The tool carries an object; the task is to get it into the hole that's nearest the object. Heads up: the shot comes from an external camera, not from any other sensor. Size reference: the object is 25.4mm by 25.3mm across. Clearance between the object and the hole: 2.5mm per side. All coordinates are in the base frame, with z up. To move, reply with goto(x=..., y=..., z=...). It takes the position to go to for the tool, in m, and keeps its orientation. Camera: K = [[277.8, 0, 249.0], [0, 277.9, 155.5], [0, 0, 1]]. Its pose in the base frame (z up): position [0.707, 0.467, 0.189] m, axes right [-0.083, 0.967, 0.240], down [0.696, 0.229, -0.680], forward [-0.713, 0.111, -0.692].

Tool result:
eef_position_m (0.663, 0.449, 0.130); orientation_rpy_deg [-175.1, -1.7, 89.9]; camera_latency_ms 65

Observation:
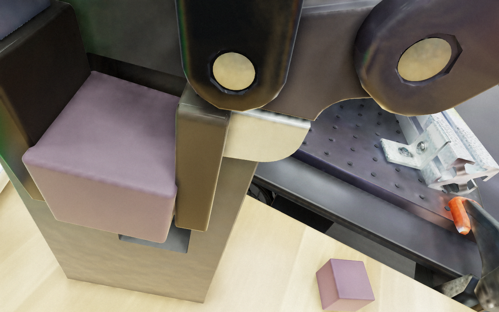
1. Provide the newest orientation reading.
[-175.1, -1.7, 89.9]

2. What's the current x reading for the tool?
0.663 m
